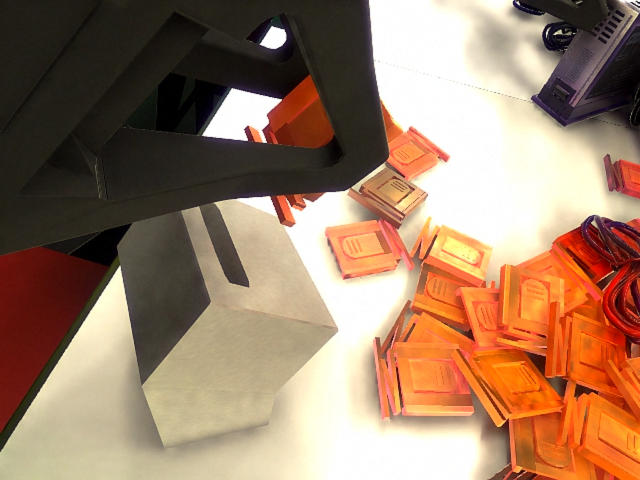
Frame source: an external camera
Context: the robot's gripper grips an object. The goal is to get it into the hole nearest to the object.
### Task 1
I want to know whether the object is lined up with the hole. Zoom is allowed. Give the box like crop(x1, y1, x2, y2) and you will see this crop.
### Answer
crop(140, 40, 400, 300)
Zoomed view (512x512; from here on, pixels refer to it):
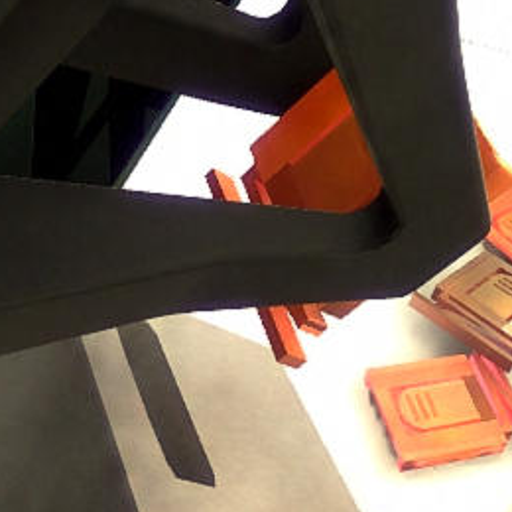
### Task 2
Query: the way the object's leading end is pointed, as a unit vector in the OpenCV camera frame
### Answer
[-0.74, 0.54, 0.40]
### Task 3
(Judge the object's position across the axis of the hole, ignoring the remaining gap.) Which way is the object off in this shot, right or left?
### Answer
It's off to the left.
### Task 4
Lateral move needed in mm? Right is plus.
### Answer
1.1 mm
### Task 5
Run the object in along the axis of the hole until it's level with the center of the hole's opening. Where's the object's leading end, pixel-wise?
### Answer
[152, 390]
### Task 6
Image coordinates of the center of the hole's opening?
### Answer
[160, 392]
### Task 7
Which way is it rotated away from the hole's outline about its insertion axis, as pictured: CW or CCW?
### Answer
CCW
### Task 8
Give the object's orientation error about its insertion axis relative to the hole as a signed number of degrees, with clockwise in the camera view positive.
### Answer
-8.3°
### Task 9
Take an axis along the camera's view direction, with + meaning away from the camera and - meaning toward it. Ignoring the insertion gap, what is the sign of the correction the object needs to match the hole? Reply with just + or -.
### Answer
+
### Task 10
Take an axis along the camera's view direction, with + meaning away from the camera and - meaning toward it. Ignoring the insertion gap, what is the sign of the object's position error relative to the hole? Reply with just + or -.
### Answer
-
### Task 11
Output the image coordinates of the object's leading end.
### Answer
[248, 268]
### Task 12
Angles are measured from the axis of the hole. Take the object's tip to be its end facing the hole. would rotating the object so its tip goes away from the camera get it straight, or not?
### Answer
no
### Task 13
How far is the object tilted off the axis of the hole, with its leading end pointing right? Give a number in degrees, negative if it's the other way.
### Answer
-10.3
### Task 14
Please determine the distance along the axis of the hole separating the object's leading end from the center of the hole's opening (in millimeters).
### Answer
23.5
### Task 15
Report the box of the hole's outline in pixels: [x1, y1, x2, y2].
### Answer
[113, 311, 215, 485]
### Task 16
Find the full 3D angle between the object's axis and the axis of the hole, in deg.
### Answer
11.7
